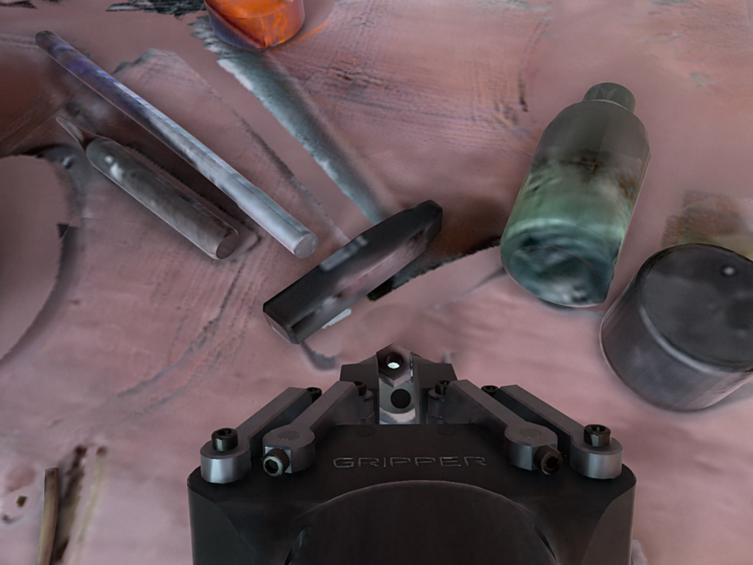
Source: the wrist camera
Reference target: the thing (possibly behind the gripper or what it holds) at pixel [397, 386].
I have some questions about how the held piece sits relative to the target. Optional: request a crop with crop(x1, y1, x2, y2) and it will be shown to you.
crop(320, 320, 450, 450)
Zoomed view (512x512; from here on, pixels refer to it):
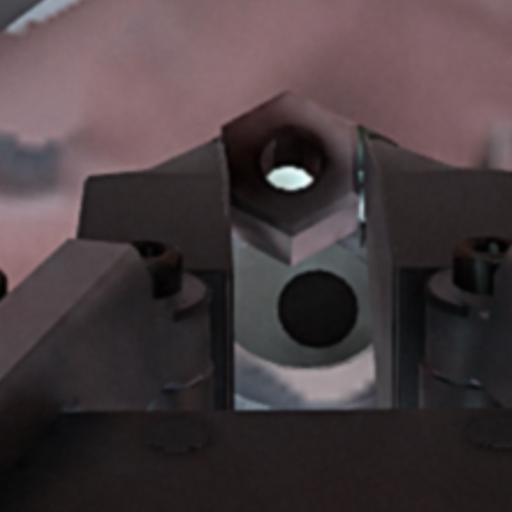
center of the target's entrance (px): (304, 261)
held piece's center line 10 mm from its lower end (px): (290, 159)
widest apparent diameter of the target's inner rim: 220 px
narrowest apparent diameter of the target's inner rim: 208 px
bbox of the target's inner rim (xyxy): [194, 158, 414, 368]
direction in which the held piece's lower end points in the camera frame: [0.01, 0.51, 0.86]
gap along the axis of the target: 27.3 mm
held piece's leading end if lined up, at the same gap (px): (309, 169)
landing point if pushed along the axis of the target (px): (285, 286)
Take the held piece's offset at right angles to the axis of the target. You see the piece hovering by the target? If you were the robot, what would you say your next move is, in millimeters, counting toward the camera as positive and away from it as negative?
-3.1 mm
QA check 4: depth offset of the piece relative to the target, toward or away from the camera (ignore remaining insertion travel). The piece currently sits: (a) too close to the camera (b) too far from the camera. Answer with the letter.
a
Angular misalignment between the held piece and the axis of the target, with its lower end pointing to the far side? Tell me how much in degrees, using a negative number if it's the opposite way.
0
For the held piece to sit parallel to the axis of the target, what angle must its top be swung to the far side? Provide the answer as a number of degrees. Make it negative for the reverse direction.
0
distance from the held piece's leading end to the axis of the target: 3.7 mm
